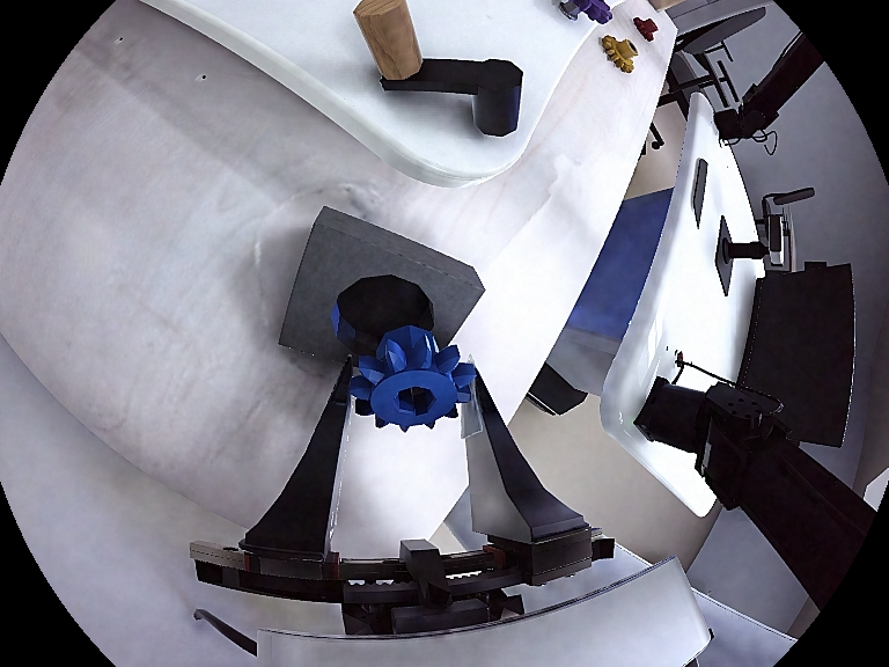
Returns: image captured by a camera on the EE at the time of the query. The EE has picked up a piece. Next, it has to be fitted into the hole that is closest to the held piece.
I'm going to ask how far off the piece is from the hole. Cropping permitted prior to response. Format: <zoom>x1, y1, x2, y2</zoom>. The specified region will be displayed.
<zoom>260, 200, 530, 470</zoom>
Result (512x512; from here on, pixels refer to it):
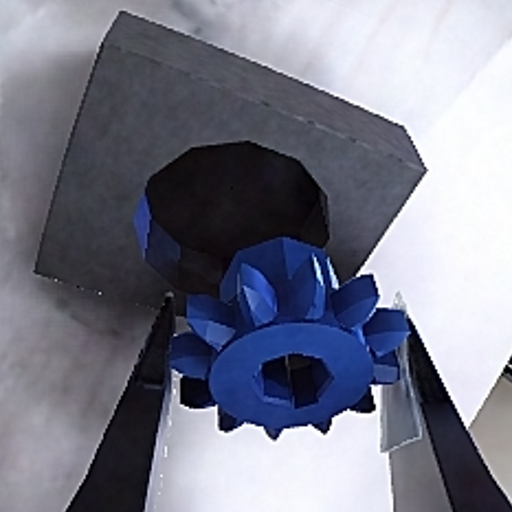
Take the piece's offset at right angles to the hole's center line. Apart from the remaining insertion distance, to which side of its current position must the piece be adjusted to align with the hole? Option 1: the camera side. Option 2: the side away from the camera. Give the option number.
1
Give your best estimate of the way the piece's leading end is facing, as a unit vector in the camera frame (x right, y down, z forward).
[-0.17, -0.63, 0.76]
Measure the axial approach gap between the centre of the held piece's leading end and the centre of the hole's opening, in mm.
6.3
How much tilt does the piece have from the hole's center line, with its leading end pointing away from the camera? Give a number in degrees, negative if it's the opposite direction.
-1
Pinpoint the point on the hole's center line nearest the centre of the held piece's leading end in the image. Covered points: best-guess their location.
[233, 245]
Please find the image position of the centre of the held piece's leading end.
[279, 282]
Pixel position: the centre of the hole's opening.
[232, 229]
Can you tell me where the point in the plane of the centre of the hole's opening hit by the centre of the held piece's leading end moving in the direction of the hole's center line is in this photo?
[277, 265]
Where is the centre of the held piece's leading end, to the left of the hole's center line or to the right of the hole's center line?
right
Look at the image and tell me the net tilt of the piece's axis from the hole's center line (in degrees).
1
